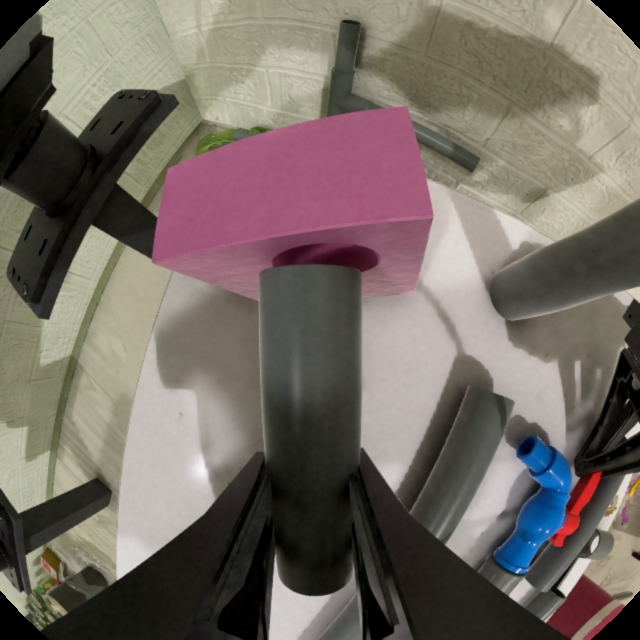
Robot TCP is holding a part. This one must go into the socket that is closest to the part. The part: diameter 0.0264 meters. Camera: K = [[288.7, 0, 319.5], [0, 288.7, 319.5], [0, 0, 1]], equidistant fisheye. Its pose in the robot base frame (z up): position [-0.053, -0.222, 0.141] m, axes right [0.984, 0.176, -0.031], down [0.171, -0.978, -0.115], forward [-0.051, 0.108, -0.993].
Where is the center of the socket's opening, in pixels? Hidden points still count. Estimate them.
(326, 263)
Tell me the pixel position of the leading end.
(310, 273)
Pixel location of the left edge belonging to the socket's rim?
(272, 265)
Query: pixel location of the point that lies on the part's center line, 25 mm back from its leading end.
(311, 370)
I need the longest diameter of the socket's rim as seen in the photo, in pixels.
109
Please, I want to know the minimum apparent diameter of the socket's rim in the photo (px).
34
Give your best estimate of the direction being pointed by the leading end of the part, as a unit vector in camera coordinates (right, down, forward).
[-0.01, -1.00, -0.01]
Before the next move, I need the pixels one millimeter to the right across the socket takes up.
3.6
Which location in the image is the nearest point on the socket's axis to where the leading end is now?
(326, 277)
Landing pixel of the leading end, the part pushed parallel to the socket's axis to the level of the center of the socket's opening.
(310, 258)
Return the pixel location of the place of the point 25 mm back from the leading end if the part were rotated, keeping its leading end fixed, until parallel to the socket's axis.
(313, 371)
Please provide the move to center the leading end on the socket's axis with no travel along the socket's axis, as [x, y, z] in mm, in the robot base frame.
[4.1, 0.9, -5.0]
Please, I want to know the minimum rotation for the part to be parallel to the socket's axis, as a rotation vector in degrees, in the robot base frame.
[-7, -2, 2]
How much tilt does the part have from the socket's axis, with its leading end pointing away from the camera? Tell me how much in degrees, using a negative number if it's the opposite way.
-7
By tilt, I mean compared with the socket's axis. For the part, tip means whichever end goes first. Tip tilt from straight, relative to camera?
7° toward the camera.
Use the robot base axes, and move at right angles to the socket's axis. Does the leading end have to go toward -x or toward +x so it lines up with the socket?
+x
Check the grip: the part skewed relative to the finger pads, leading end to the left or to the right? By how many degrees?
1° right
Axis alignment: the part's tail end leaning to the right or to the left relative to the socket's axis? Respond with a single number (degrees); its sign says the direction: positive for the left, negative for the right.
1
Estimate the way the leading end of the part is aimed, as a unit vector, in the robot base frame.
[-0.18, 0.98, 0.13]
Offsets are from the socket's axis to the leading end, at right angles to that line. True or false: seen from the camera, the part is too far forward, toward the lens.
True
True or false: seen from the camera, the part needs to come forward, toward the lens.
False
